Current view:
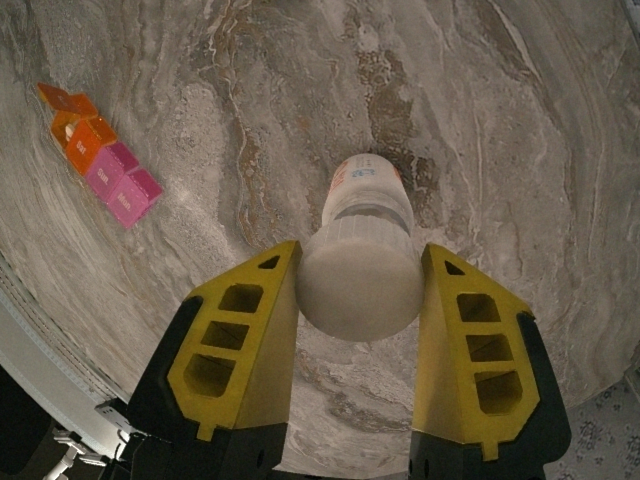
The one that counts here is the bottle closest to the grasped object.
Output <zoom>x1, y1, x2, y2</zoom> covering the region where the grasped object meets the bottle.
<zoom>270, 130, 490, 350</zoom>
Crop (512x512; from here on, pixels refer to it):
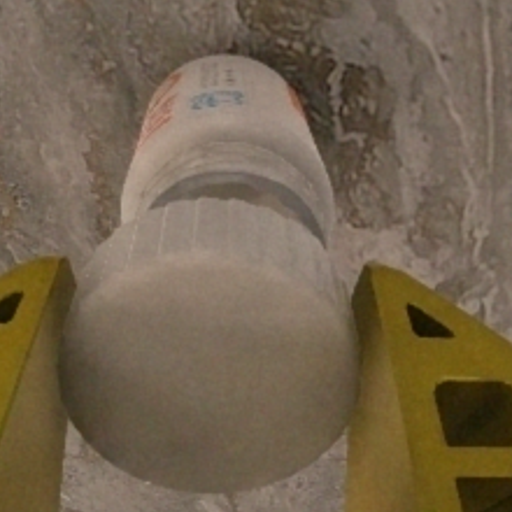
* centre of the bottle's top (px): (228, 264)
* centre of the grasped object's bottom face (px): (211, 326)
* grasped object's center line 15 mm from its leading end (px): (208, 388)
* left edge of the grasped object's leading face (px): (74, 324)
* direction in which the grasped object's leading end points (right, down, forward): [0.14, -0.46, 0.88]
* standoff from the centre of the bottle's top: 0.0233 m
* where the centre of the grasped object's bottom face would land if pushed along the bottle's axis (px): (213, 254)
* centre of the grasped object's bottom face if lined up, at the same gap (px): (230, 338)

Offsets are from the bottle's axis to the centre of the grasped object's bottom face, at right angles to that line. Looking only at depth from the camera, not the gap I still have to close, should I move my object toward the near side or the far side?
Toward the far side.

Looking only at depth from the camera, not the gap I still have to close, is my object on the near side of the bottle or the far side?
It's on the near side.

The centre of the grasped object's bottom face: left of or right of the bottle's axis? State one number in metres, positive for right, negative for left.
-0.0028

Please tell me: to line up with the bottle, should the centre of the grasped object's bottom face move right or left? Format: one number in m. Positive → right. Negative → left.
0.0028
